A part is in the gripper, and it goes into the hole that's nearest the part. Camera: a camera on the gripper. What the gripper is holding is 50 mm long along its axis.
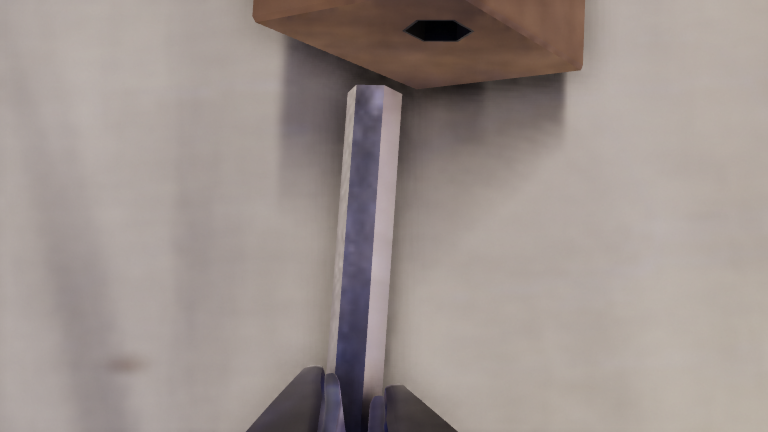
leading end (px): (374, 93)
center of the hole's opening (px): (438, 31)
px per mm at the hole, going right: 10.3
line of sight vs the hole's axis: 72°
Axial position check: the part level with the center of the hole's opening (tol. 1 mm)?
no
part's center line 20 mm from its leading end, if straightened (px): (363, 293)
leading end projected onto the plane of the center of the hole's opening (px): (378, 38)
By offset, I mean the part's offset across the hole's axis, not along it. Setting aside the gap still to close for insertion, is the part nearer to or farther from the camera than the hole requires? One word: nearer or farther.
farther
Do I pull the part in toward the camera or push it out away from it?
Pull it in toward the camera, 3 mm.
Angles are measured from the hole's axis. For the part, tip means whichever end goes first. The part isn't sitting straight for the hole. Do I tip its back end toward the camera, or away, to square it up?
Away
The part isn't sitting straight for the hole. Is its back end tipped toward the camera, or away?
Toward
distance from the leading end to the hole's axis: 7 mm
